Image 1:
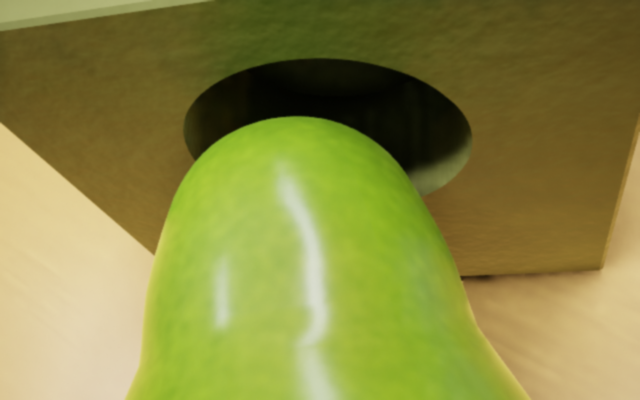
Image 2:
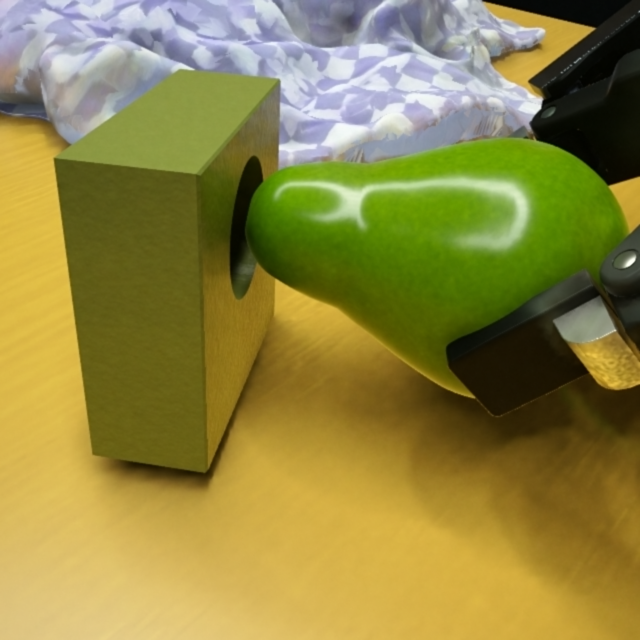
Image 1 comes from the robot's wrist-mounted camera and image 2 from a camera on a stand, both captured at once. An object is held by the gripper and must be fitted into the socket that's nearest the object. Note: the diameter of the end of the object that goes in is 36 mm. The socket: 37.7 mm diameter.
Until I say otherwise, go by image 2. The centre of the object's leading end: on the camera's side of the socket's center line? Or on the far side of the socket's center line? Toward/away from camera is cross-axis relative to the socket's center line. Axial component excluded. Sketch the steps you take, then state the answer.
Image 2: leading end at (248, 212), socket at (248, 228)
Image 1: leading end at (280, 132), socket at (326, 149)
Let g be the gap along the axis, d the offset away from image 2's camera, and s the offset downward in image 2
s ≈ -4.0 mm
In image 2 it looks -0.4 mm out along the axis: 0.98 g + 0.21 d = -0.4
In image 1 it looks -5.8 mm across the axis (right is positive): 0.99 d - 0.16 s = -5.8
Solving: g = 1.0 mm, d = -6.5 mm
Final answer: camera's side
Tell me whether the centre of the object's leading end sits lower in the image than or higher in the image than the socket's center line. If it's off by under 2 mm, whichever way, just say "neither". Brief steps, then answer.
Leading end at (248, 212), socket at (248, 228)
Gap along the axis ≈ 1.0 mm
Pushed straight in, it lands at (244, 212)
Its miss has a component of 15.7 px up in the image
Scale that way ≈ 3.9 px/mm
Offset = 15.7 / 3.9 = 4.0 mm
Final answer: higher
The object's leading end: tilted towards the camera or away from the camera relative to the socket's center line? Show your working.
If it were straight, the object would be seen about 77° from end-on
It's seen about 90° from end-on
Its back end leans 90 - 77 = 13° away from the camera, so its leading end points towards the camera
Final answer: towards
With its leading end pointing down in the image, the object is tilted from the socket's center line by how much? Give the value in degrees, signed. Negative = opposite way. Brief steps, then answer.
Leading end at (248, 212)
50 mm back along its center line: (435, 257)
If it were straight, that would be at (445, 236)
The difference has a component of 22.0 px down in the image
At about 3.96 px/mm, that's 22.0 / 3.96 = 5.6 mm
Its back end leans asin(5.6 / 50) = 6° that way, so its leading end points up in the image
Final answer: -6
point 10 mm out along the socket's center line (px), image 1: (322, 217)
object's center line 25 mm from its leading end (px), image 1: (306, 332)
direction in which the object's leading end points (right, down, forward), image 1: [-0.14, -0.94, 0.31]
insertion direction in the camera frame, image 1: [0.05, -0.89, 0.45]
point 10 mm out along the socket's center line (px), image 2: (285, 233)
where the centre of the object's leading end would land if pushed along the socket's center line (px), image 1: (281, 125)
